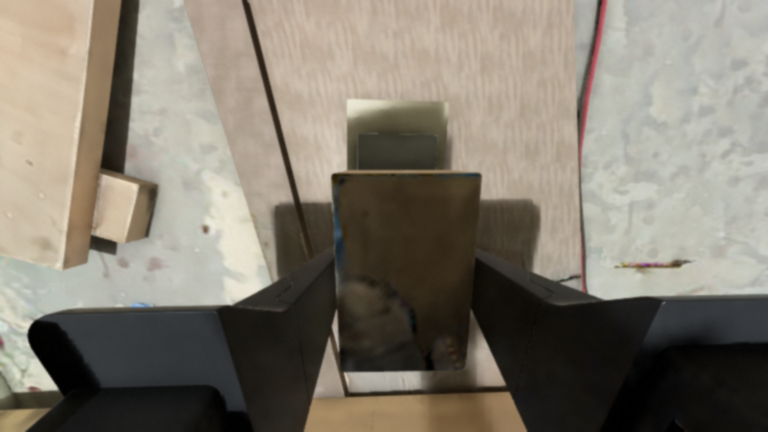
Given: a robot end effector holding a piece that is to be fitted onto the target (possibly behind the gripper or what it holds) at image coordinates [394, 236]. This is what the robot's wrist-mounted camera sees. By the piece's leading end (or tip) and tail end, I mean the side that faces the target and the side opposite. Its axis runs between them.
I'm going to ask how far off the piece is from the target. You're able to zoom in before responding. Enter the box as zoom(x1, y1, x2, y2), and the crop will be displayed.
zoom(260, 62, 630, 432)
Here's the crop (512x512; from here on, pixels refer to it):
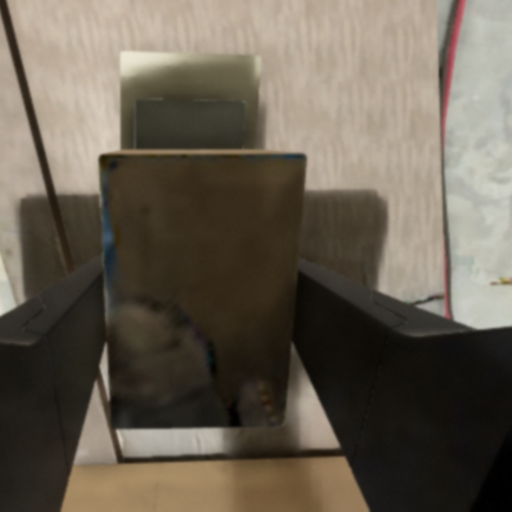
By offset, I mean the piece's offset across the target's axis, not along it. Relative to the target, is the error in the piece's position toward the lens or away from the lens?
Away from the lens
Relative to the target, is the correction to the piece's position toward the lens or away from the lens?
Toward the lens
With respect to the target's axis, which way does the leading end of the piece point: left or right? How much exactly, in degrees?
0°
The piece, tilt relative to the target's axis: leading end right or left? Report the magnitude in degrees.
0°
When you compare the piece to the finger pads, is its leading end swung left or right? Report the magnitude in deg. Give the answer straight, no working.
right, 1°
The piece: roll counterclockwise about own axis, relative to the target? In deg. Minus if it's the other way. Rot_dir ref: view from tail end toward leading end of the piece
1
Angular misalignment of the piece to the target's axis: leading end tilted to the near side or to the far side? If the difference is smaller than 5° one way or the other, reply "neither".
neither
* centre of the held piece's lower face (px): (190, 256)
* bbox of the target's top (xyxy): [133, 96, 247, 362]
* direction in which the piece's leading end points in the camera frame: [-0.02, -0.21, 0.98]
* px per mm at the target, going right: 2.5
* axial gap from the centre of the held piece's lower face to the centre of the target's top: 11 mm
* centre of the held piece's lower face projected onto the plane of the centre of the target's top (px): (188, 247)
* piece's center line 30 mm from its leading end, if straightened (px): (197, 290)
